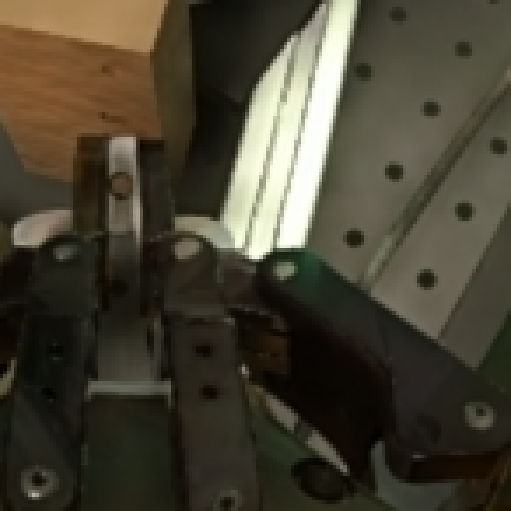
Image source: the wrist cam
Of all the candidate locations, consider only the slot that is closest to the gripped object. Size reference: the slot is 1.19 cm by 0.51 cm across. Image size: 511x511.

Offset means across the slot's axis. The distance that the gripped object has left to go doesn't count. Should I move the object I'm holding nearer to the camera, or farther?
I should move it farther.

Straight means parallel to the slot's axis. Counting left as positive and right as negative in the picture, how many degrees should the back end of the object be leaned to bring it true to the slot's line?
14°

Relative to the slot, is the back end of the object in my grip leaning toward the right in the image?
Yes

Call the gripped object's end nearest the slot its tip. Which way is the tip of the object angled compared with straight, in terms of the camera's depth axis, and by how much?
Toward the camera, 15°
